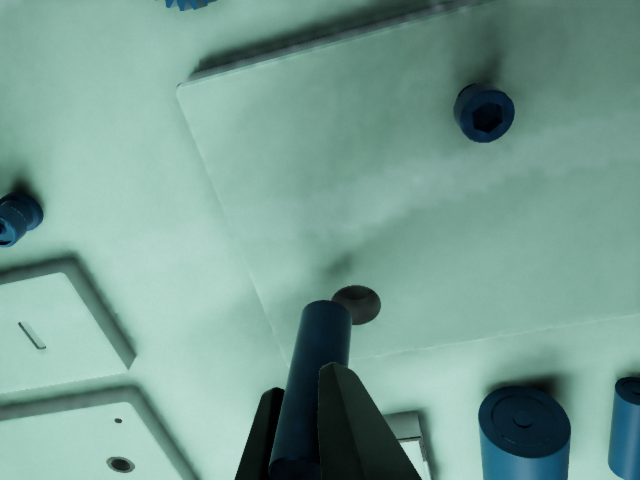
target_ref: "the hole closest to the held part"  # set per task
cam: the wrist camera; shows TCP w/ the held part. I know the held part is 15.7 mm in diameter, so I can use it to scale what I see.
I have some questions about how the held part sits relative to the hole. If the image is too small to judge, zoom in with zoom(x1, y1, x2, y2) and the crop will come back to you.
zoom(190, 190, 480, 480)
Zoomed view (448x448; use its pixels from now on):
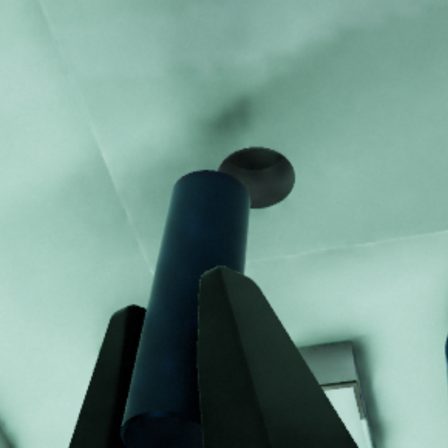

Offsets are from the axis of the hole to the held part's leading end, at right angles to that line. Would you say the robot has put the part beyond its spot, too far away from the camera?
No

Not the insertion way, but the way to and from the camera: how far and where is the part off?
5.5 mm too close to the camera

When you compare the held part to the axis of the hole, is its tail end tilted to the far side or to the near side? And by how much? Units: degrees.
4.6° to the far side

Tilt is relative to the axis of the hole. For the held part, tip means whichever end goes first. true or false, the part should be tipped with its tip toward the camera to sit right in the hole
false

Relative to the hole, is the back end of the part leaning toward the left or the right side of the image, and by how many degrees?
Toward the left side, 4.7 degrees

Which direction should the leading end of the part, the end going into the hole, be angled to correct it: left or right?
left

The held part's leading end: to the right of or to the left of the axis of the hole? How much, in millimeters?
9.3 mm left

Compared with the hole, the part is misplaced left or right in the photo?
Left
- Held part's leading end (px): (211, 197)
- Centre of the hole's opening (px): (255, 178)
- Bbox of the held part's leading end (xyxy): [171, 168, 250, 225]
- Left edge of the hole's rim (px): (216, 178)
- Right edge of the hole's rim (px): (295, 179)
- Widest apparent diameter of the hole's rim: 78 px
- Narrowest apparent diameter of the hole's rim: 61 px
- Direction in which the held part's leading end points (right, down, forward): [0.12, -0.58, 0.81]
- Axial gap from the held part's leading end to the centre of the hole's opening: 12.6 mm
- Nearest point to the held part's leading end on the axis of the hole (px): (257, 218)
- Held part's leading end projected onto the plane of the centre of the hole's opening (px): (212, 158)
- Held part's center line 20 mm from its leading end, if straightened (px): (207, 273)
